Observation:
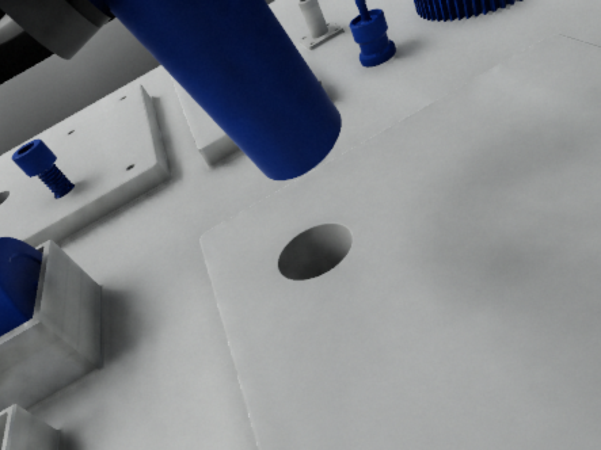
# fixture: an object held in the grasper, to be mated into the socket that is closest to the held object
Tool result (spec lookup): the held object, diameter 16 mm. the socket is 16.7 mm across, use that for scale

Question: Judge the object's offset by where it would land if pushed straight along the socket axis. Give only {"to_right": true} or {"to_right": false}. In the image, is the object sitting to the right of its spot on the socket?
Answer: {"to_right": true}
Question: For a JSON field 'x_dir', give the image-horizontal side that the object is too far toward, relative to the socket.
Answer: right
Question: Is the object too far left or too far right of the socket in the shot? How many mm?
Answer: Right, 7.1 mm
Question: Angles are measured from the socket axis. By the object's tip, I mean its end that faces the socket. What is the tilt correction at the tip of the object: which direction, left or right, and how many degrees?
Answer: Left, 11°
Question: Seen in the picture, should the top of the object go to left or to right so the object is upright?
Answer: right
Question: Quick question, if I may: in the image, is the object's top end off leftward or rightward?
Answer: It is off 11° leftward.
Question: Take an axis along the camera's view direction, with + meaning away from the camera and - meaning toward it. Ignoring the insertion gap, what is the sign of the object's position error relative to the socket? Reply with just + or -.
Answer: -
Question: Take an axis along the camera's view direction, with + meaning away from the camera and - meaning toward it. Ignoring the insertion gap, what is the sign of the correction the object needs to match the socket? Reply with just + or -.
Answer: +
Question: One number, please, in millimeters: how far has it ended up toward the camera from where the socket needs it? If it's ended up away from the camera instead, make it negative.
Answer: +6.6 mm
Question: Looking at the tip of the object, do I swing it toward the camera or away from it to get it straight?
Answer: Toward
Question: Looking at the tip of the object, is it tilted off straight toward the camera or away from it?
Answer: Away
